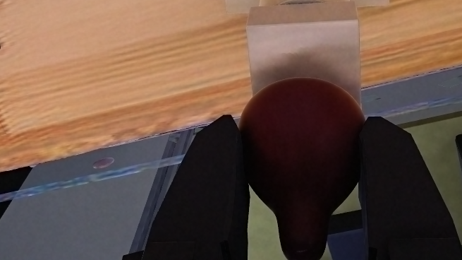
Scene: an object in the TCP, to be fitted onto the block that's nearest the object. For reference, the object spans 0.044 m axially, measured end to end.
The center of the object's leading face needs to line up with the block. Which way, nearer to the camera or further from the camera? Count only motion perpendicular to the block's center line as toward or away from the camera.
Nearer
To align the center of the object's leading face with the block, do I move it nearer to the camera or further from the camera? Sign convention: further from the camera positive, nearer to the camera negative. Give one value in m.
-0.0034
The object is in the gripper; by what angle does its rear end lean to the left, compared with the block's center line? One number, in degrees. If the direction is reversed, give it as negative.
-1.3
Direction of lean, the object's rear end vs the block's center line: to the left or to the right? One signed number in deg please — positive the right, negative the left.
1.3
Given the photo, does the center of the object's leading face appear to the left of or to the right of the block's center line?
Left
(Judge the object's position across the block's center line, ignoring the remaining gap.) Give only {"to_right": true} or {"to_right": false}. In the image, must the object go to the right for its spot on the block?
{"to_right": true}
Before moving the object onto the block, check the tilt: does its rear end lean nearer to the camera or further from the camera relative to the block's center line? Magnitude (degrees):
Further, 22.9°
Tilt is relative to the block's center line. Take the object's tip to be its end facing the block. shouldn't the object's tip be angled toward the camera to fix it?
no
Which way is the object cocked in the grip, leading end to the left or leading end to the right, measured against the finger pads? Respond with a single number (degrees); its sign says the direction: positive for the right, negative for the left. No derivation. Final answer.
-0.1
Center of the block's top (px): (305, 75)
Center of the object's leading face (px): (302, 103)
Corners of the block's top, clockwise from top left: (244, 25), (359, 19), (362, 121), (254, 126)
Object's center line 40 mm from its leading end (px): (303, 248)
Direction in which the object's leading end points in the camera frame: [0.03, -0.74, 0.67]
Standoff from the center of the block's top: 0.0096 m
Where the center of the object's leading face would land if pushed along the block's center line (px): (302, 86)
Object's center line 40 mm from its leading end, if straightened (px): (300, 197)
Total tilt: 22.9°
